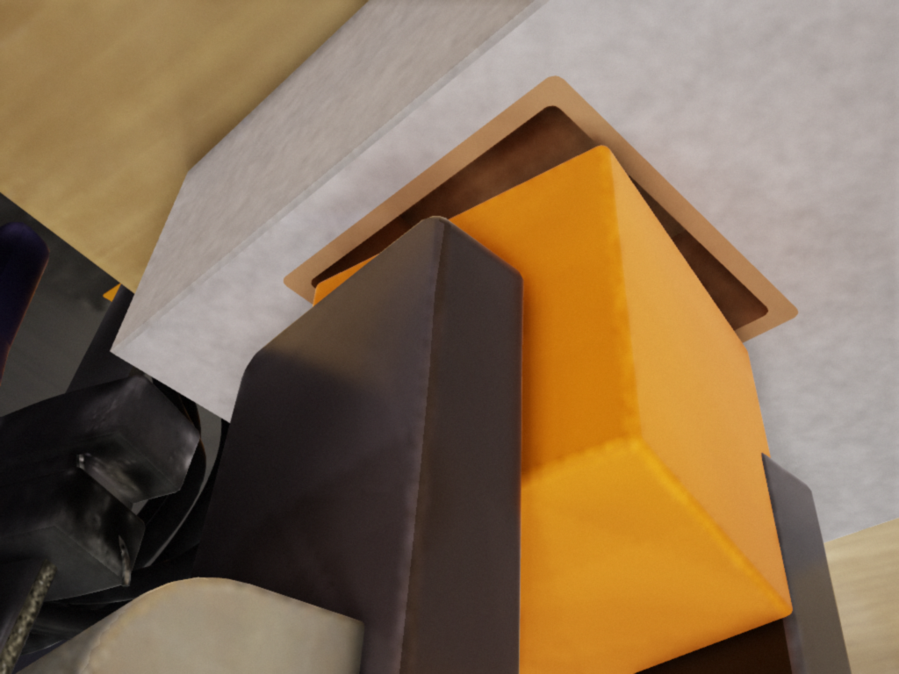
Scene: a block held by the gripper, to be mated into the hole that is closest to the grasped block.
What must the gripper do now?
Swing the block's tail end 3.6° left, pivoting on its leading end. Roll it 11.2° counterclockwise, as seen from its tail end. Then guide it straight in.
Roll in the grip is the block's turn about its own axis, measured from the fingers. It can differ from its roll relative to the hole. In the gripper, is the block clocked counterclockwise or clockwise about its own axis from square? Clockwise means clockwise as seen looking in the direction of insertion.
clockwise
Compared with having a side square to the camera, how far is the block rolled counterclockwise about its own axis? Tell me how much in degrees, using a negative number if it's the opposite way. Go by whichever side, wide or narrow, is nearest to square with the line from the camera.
29.5
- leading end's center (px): (536, 316)
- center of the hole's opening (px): (535, 297)
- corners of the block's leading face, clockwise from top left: (313, 282), (605, 137), (749, 349), (487, 445)
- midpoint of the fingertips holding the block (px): (529, 436)
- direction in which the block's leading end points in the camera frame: [0.04, -0.74, 0.67]
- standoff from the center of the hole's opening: 2 mm
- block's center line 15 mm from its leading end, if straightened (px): (527, 467)
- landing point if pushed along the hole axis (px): (537, 299)
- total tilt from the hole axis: 3.6°
